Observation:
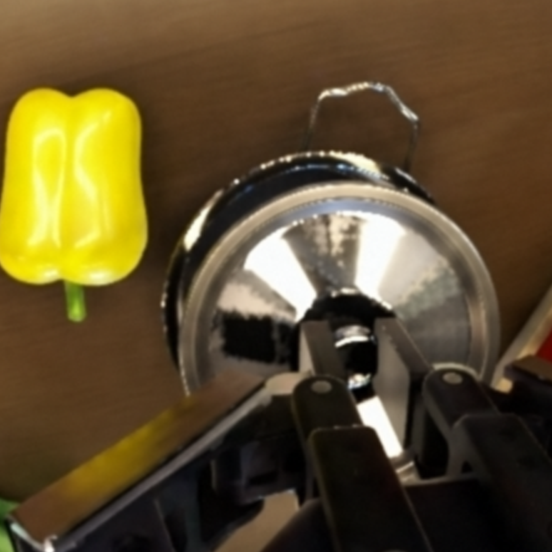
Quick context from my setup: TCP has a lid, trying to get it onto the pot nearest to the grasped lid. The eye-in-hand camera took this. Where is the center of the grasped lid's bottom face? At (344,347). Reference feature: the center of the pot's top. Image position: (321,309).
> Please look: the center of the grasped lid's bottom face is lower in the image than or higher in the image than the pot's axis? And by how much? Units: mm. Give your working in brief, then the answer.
Leading end at (344,347), pot at (321,309)
Gap along the axis ≈ 14.9 mm
Pushed straight on, it lands at (331,327)
Its miss has a component of 18.4 px down in the image
Scale that way ≈ 2.9 px/mm
Offset = 18.4 / 2.9 = 6.3 mm
Final answer: lower, 6.3 mm
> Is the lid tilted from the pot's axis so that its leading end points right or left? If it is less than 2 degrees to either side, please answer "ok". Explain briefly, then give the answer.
Leading end at (344,347)
10 mm back along its center line: (351,356)
If it were straight, that would be at (355,362)
The difference has a component of 4.2 px left
At about 3.37 px/mm, that's 4.2 / 3.37 = 1.2 mm
Its back end leans asin(1.2 / 10) = 7° that way, so its leading end points right
Final answer: right
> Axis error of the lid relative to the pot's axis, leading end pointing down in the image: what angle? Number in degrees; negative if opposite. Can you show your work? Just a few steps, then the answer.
Leading end at (344,347)
10 mm back along its center line: (351,356)
If it were straight, that would be at (355,362)
The difference has a component of 6.0 px up in the image
At about 3.15 px/mm, that's 6.0 / 3.15 = 1.9 mm
Its back end leans asin(1.9 / 10) = 11° that way, so its leading end points down in the image
Final answer: 11
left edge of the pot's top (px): (160,318)
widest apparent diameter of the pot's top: 311 px
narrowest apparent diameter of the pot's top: 278 px
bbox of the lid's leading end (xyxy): [201, 204, 477, 474]
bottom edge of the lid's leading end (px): (339,474)
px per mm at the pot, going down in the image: 2.9
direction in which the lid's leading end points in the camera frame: [-0.02, -0.07, 1.00]
